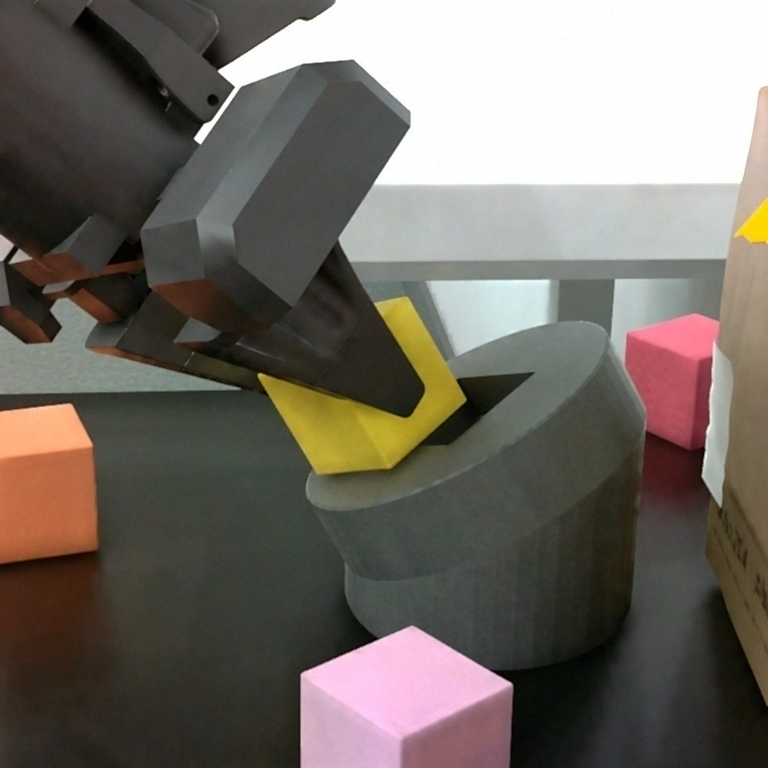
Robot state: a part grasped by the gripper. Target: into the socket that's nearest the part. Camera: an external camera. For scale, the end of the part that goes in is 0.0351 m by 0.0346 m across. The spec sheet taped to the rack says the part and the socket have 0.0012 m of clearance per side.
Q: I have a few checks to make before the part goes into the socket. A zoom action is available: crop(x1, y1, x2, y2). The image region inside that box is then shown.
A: crop(160, 220, 590, 650)
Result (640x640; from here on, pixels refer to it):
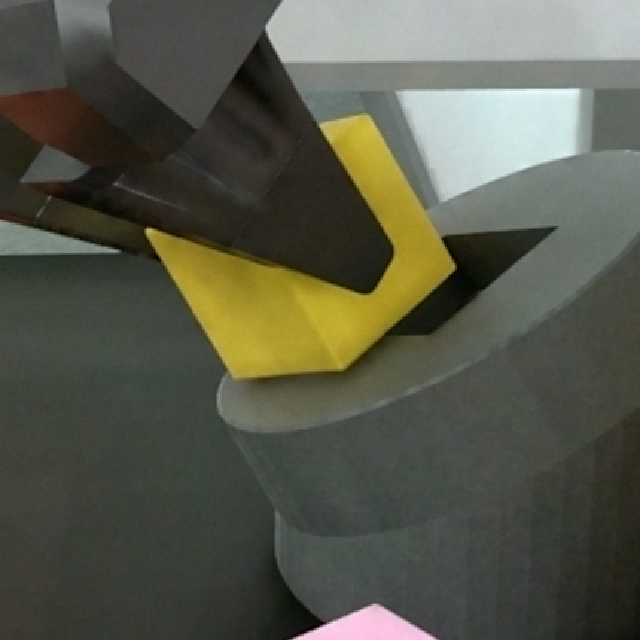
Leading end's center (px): (345, 326)
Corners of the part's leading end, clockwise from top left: (235, 384), (347, 283), (458, 267), (344, 373)
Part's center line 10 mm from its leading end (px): (320, 283)
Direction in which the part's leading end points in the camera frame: [0.49, 0.83, 0.27]
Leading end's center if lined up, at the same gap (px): (434, 278)
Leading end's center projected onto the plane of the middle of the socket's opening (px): (348, 330)
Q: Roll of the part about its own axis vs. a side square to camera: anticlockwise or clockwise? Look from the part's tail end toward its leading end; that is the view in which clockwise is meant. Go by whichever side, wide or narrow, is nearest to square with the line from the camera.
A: Anticlockwise
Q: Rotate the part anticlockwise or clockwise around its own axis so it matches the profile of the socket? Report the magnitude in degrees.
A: Clockwise, 5 degrees
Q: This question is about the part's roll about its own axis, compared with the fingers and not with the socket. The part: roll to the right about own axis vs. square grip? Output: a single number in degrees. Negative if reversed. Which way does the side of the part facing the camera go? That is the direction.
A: 10
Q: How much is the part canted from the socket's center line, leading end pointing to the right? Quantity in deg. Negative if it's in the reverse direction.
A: 1
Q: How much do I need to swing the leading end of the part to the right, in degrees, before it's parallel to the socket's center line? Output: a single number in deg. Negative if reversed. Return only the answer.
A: -1
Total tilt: 1 degree
